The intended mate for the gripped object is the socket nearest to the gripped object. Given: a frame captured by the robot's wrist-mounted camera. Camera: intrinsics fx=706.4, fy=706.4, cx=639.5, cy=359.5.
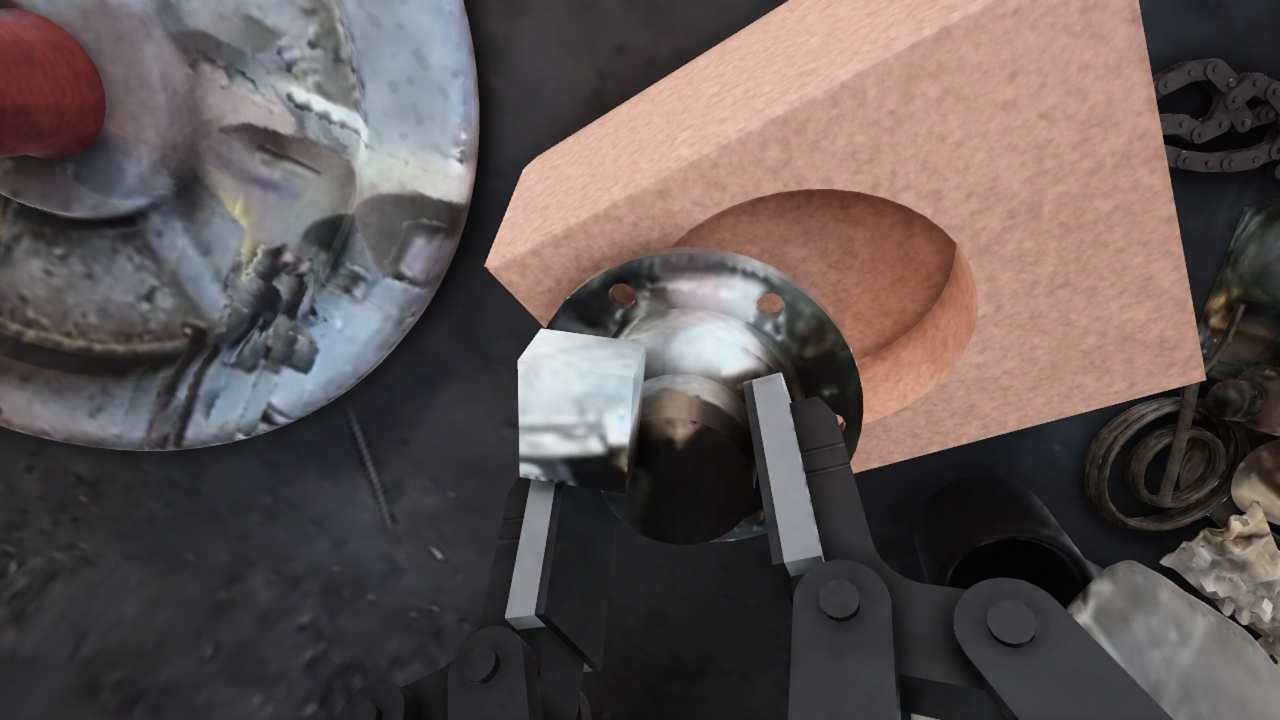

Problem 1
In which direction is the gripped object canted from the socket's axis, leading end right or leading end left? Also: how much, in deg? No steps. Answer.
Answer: Right, 2 degrees

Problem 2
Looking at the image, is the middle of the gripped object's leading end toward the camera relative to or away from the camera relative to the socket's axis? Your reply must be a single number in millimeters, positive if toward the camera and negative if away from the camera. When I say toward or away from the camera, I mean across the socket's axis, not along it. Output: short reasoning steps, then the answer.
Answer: Leading end at (692, 402), socket at (801, 331)
Gap along the axis ≈ 18.7 mm
Pushed straight in, it lands at (696, 341)
Its miss has a component of 8.8 px away from the camera
Scale that way ≈ 3.14 px/mm
Offset = 8.8 / 3.14 = 2.8 mm
Answer: -2.8

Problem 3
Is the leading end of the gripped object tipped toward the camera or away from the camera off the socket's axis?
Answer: Away
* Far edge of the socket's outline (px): (794, 433)
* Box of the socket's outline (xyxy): [639, 189, 978, 433]
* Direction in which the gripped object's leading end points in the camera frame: [0.17, -0.45, 0.88]
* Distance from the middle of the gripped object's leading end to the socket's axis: 24.1 mm
